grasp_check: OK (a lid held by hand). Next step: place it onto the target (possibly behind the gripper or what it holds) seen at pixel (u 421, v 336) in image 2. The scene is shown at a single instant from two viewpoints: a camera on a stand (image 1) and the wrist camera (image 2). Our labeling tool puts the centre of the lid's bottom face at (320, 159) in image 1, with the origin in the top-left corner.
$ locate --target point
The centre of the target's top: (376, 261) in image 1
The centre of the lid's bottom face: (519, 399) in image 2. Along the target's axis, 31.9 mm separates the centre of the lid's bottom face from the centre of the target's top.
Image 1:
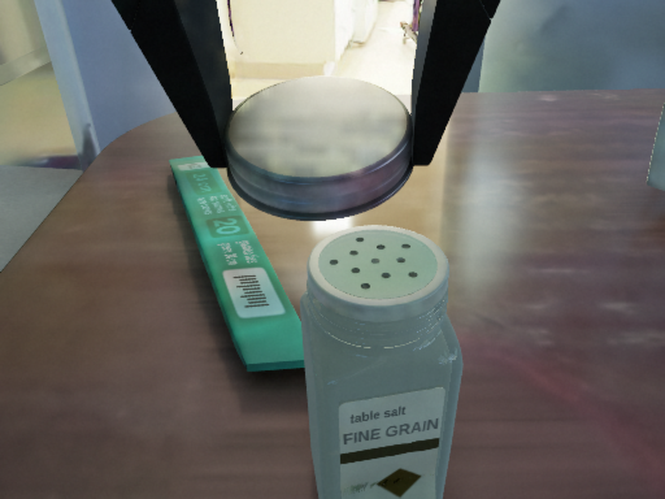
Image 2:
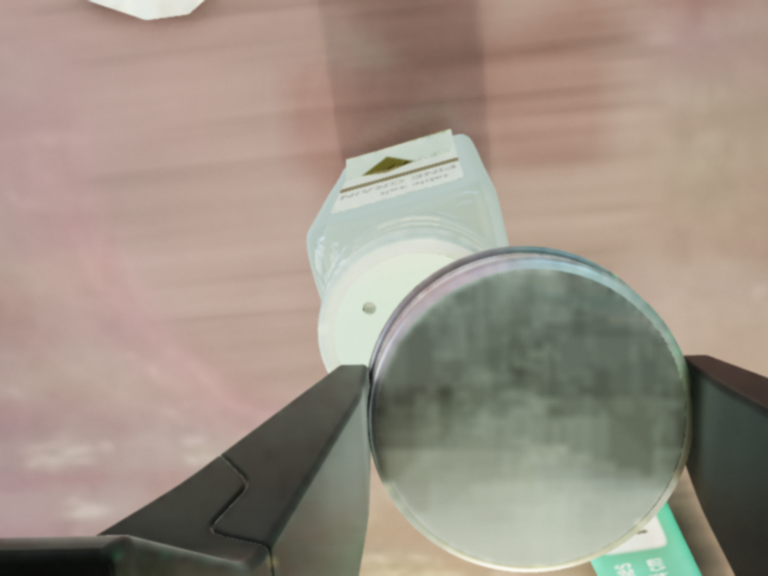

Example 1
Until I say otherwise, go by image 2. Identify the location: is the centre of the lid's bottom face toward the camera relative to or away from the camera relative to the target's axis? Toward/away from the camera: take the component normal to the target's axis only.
toward
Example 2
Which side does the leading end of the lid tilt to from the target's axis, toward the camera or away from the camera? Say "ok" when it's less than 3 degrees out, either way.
away
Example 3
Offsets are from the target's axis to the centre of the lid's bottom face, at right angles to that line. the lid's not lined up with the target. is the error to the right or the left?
to the right
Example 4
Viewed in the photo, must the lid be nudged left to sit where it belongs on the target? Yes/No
Yes
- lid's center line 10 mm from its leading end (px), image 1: (318, 123)
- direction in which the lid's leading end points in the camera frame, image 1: [0.04, 0.70, 0.72]
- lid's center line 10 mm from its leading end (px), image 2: (528, 419)
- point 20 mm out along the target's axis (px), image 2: (422, 385)
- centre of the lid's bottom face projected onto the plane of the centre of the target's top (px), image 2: (497, 318)
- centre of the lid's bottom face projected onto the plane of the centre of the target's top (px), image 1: (324, 267)
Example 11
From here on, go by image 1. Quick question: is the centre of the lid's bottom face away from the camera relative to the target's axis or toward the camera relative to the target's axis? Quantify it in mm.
2.8 mm toward
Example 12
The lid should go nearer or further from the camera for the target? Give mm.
Further, 2.8 mm.
